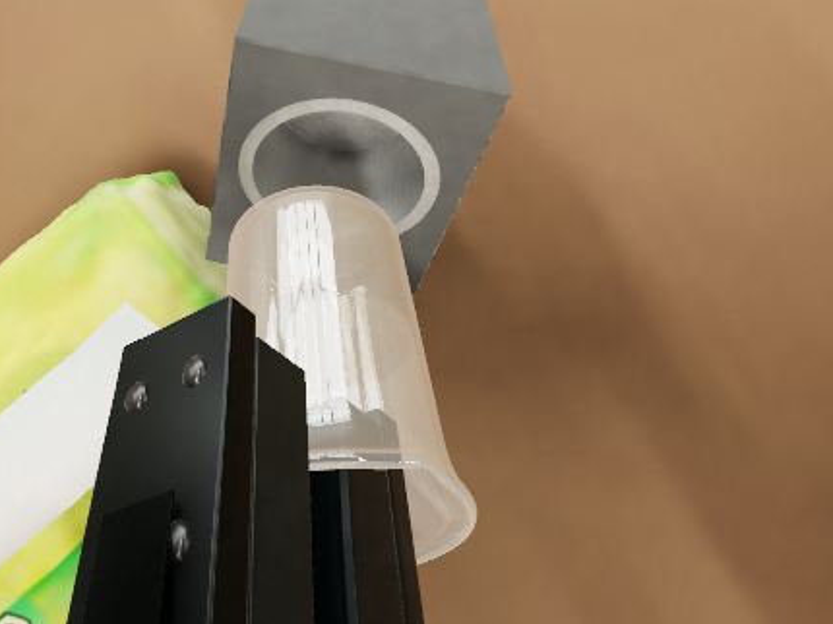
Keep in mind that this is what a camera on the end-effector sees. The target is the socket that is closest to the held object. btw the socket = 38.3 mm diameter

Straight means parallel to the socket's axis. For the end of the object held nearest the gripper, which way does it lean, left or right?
right
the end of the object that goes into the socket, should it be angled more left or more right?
right
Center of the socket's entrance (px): [336, 178]
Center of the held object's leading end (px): [312, 236]
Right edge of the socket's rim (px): [424, 188]
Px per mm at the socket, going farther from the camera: 3.2
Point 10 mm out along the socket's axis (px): [333, 211]
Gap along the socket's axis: 16.6 mm
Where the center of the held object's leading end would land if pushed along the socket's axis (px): [319, 179]
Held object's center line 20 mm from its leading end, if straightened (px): [302, 324]
